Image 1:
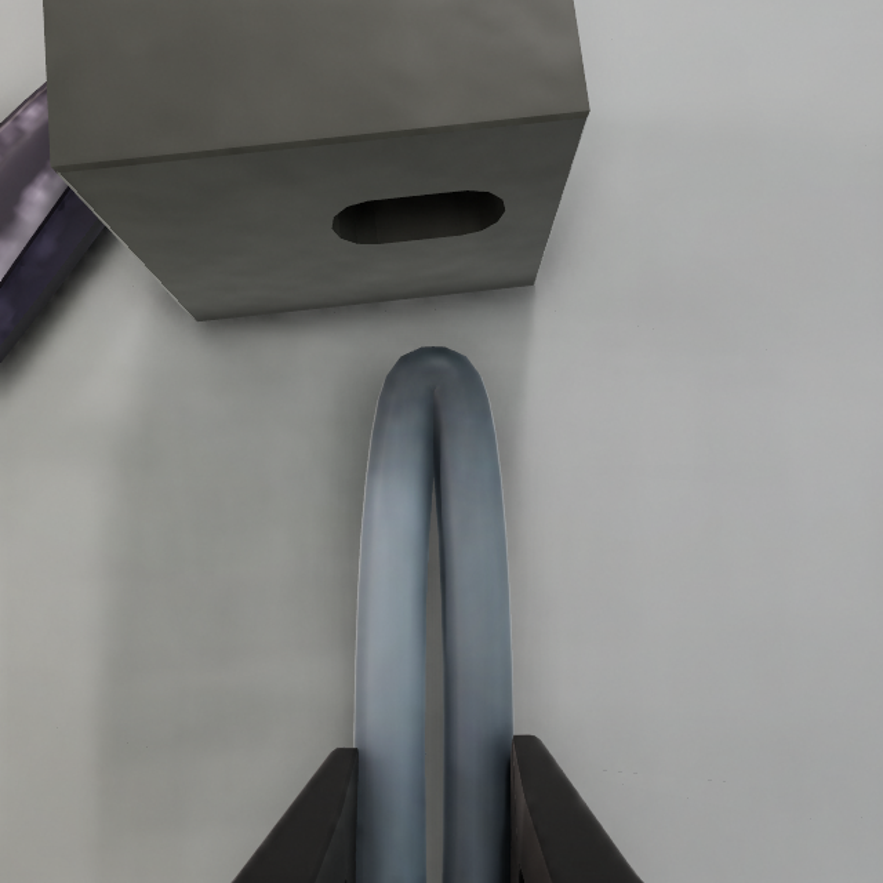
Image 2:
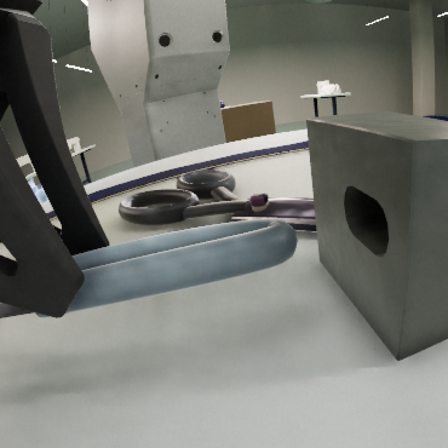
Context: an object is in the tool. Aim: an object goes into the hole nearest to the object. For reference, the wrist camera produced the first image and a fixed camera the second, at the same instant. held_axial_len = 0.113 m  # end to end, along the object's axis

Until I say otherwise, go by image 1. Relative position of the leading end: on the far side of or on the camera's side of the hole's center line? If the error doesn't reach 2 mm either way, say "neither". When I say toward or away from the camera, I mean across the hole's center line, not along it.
neither
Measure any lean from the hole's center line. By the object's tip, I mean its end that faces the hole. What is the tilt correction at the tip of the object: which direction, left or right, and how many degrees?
Left, 6°
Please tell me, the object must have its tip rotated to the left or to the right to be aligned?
To the left.
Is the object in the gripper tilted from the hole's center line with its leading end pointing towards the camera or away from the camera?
away
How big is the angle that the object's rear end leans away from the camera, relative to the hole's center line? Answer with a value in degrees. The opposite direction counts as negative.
-3
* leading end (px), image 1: x=433, y=347
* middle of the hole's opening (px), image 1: x=418, y=219
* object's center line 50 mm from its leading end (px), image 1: x=433, y=728
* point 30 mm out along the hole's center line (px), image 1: x=443, y=429
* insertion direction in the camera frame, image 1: [-0.11, -0.98, 0.16]
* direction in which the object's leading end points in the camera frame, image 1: [0.00, -0.98, 0.20]
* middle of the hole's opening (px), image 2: x=363, y=219
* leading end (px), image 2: x=296, y=237
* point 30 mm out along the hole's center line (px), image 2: x=250, y=247
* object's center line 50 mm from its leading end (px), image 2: x=105, y=274
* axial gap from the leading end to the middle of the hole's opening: 18.5 mm
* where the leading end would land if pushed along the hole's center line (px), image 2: x=363, y=221
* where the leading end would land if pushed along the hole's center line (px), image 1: x=418, y=220
